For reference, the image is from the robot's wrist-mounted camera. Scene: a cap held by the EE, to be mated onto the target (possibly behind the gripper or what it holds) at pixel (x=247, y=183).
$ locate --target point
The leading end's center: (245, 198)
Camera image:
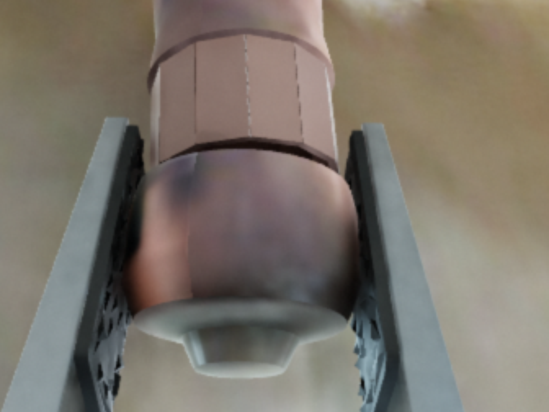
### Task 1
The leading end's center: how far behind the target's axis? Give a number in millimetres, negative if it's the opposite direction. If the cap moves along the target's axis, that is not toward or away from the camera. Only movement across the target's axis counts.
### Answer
0

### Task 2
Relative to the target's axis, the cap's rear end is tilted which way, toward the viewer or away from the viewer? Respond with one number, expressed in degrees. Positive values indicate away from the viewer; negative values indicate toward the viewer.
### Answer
0.3

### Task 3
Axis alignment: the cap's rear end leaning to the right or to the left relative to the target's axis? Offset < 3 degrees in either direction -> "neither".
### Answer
Left

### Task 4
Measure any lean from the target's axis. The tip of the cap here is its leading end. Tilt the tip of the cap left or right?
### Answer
Left

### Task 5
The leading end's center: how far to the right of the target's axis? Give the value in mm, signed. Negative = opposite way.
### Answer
-1

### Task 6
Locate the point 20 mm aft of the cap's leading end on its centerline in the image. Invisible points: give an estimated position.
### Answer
(241, 307)

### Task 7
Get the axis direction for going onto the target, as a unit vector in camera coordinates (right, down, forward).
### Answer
[-0.07, -0.90, 0.43]

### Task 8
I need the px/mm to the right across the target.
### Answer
5.5

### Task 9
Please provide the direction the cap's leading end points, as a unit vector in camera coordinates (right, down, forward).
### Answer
[0.00, -0.90, 0.43]

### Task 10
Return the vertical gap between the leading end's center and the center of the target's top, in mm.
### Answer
3

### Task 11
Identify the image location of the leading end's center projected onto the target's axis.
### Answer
(247, 197)

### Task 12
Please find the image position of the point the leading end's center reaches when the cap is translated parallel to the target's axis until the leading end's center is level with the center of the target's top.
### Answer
(244, 184)
